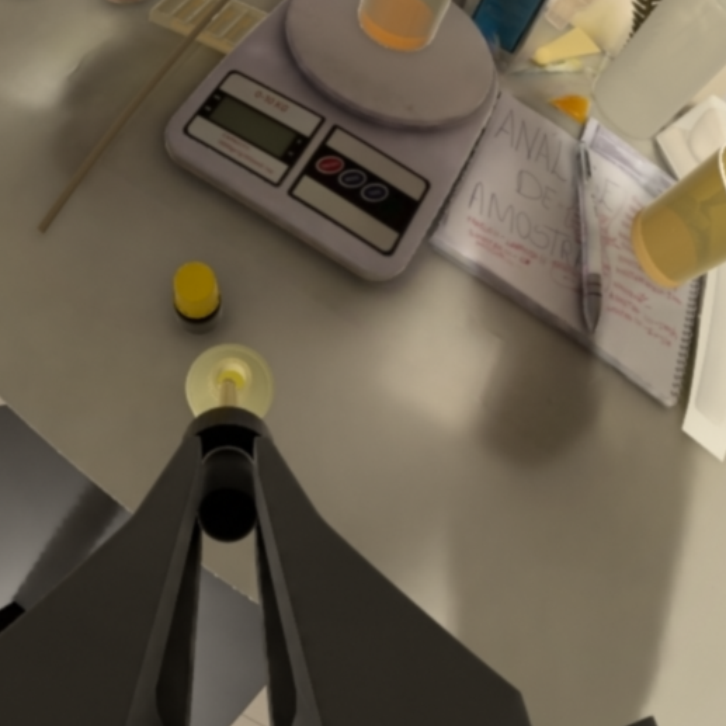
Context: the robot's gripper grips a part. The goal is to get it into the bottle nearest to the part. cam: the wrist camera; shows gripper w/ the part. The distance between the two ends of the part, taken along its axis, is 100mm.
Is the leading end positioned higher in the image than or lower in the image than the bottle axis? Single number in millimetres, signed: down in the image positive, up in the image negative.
6

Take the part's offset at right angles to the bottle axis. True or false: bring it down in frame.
False

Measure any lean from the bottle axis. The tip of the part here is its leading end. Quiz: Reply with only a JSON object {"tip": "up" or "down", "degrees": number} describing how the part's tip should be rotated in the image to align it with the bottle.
{"tip": "down", "degrees": 24}

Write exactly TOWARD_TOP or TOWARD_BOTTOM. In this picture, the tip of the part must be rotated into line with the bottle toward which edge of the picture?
TOWARD_BOTTOM
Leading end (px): (228, 383)
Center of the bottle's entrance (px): (231, 376)
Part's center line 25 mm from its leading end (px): (227, 404)
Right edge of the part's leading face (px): (235, 383)
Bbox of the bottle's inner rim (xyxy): [217, 363, 245, 390]
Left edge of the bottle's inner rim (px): (217, 376)

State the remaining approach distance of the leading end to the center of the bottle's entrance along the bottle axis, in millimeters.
Hard to tell when looking along the axis: probably 9 to 31 mm. A side view would help.
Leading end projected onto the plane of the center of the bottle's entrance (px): (227, 391)
